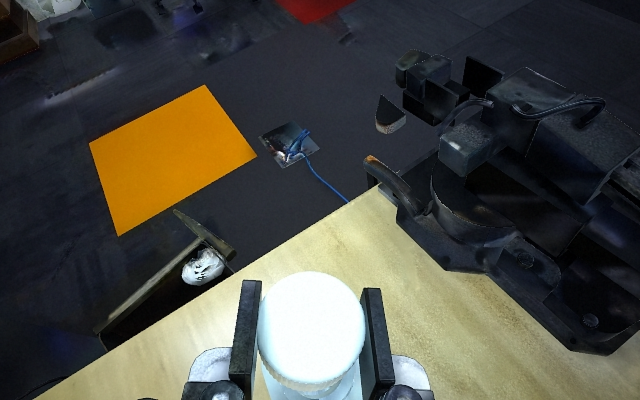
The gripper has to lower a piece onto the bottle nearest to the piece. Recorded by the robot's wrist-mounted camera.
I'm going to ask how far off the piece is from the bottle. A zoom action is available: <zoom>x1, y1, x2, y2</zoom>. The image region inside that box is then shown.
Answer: <zoom>230, 230, 400, 400</zoom>
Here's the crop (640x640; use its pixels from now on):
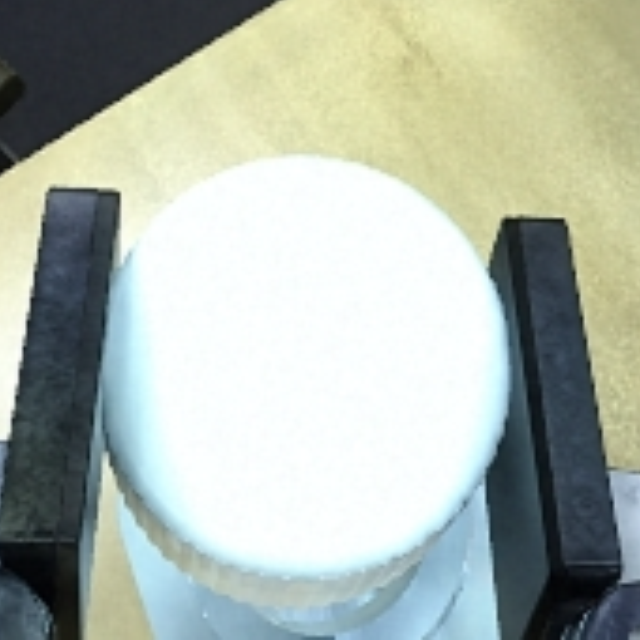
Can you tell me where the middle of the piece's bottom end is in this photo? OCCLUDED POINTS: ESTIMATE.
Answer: (294, 399)
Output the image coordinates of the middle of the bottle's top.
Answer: (308, 498)
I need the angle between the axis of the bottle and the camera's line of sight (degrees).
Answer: 16°
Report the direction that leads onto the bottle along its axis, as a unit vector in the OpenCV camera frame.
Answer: [0.17, 0.56, 0.81]
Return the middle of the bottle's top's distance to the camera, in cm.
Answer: 19.6 cm
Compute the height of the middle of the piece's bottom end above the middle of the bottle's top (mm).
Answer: 33.8 mm
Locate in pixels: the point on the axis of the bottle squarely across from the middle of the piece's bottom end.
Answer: (249, 428)
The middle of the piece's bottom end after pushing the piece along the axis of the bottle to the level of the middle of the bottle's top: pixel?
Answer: (346, 472)
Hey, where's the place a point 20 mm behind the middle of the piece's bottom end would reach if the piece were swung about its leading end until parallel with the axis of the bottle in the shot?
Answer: (254, 341)
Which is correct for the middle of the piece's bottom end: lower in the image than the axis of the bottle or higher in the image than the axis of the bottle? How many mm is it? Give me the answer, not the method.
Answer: Higher, 2.8 mm
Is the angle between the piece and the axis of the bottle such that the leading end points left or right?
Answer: Left
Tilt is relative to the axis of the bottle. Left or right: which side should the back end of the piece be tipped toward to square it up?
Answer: Left
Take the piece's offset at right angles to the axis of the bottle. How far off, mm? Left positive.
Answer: -4.9 mm
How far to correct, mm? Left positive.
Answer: 4.9 mm
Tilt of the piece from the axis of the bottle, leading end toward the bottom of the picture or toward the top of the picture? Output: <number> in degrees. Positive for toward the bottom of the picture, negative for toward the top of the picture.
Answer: -2
